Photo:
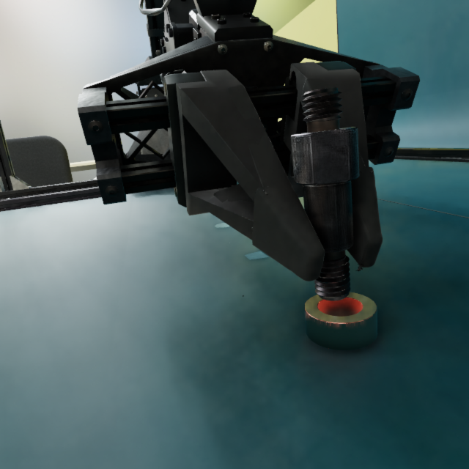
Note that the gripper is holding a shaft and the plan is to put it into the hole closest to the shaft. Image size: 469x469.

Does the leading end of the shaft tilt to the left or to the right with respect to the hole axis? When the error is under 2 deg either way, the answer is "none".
none
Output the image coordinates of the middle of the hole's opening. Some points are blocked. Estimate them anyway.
(339, 305)
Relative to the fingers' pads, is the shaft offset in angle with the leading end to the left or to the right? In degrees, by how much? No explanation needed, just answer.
right, 1 deg
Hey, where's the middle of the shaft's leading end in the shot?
(332, 294)
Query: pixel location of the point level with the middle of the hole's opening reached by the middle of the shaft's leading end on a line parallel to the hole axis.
(332, 310)
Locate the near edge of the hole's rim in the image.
(340, 316)
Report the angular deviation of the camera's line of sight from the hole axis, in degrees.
63 deg
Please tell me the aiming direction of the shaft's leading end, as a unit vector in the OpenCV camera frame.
[0.12, 0.96, 0.26]
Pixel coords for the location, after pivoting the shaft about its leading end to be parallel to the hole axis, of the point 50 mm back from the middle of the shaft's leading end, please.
(325, 147)
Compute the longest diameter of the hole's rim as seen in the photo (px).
44 px
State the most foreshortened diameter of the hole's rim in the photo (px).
20 px
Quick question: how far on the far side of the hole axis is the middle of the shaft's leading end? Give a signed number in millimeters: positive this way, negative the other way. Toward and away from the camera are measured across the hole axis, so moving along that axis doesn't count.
-3.4
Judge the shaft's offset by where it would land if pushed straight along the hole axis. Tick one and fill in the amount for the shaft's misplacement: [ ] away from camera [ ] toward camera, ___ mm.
Toward camera, 3.4 mm
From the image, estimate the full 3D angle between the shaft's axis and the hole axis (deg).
1 deg
